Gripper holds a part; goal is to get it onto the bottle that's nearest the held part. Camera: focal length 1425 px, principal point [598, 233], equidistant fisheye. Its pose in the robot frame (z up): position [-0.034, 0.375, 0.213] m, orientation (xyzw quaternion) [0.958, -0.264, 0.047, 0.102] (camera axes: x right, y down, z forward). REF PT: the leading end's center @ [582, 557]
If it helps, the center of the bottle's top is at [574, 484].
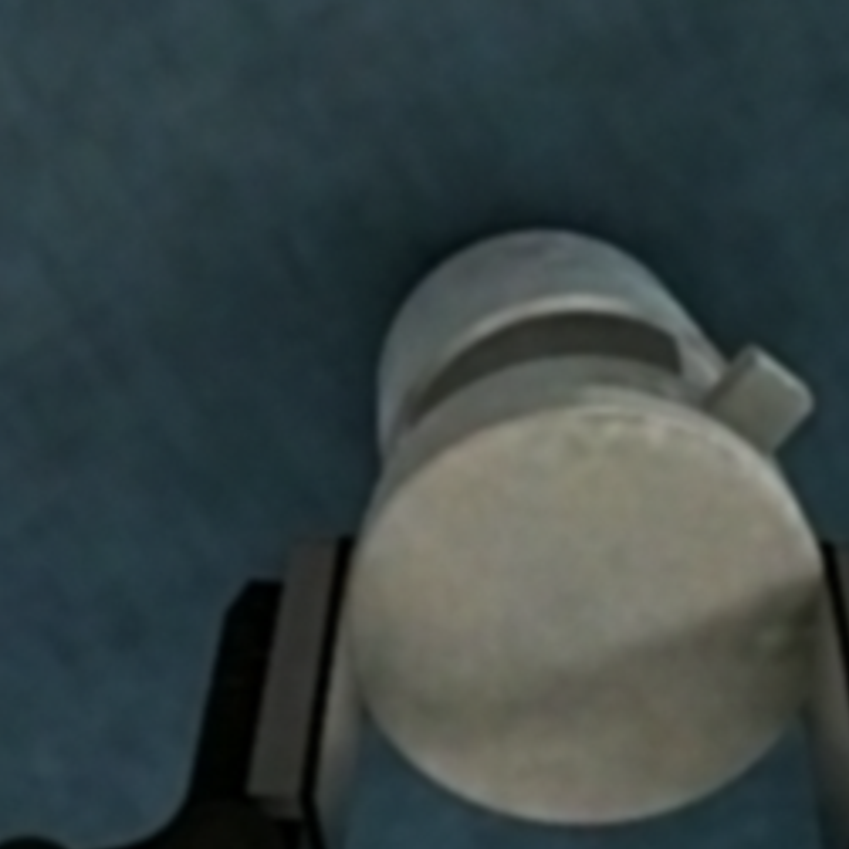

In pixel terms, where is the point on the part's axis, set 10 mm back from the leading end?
[584, 597]
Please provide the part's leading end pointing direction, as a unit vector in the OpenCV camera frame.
[-0.03, -0.25, 0.97]
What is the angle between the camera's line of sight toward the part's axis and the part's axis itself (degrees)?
28
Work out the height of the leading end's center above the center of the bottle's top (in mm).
6.0
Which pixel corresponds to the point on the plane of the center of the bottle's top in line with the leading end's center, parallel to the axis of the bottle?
[575, 539]
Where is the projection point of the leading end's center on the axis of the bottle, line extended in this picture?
[581, 500]
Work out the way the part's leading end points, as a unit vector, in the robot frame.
[0.13, 0.01, -0.99]
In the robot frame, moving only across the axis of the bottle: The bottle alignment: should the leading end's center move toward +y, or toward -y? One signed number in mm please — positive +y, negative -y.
6.5
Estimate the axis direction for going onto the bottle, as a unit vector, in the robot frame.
[0.00, 0.00, -1.00]
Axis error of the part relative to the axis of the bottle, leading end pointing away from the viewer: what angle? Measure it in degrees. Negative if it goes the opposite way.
-2
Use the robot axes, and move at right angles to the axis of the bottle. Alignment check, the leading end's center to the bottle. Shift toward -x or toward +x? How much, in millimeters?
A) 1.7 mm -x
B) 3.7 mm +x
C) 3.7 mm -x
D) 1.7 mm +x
B
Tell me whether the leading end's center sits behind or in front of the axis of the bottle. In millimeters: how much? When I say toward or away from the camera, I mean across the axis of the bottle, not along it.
7.2 mm behind
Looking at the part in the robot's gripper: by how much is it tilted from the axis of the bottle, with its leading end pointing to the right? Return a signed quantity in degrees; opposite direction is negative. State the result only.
7
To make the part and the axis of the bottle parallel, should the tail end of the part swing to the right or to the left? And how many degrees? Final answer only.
7° right
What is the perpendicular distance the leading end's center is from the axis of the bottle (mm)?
7.5
